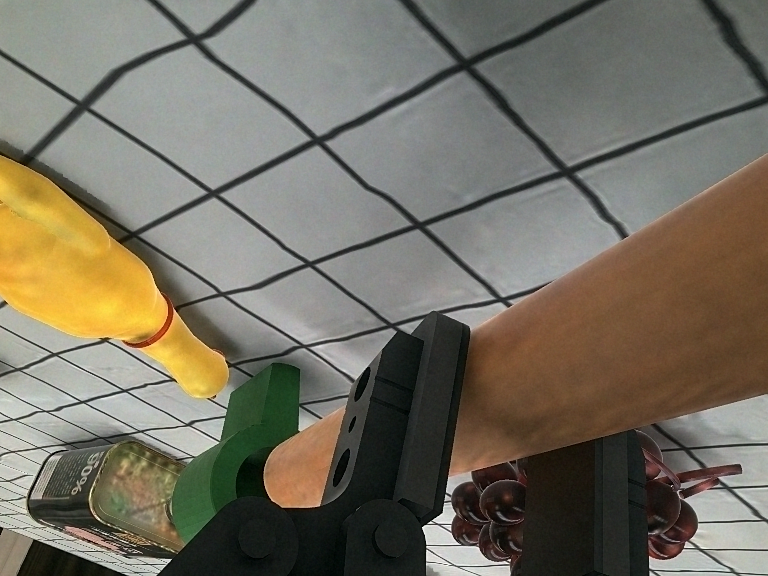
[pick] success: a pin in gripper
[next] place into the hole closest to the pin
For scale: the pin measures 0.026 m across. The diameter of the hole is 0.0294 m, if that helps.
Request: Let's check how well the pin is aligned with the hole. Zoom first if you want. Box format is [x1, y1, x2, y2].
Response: [190, 376, 390, 576]
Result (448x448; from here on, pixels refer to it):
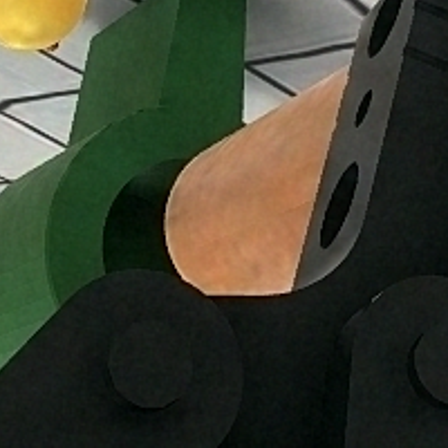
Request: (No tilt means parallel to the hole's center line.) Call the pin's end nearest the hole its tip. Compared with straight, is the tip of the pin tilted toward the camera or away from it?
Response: The tip is tilted 9.2° away from the camera.
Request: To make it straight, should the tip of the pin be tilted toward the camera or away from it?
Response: The tip should be tilted 9.2° toward the camera.
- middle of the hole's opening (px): (187, 247)
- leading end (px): (245, 224)
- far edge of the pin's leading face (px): (321, 194)
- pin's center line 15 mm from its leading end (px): (271, 213)
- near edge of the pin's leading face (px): (167, 254)
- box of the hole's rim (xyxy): [102, 158, 268, 338]
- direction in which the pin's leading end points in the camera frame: [-0.35, 0.31, 0.88]
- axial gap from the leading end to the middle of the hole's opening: 24.6 mm
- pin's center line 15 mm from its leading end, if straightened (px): (286, 208)
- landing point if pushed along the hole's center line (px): (186, 247)
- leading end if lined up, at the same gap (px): (246, 224)
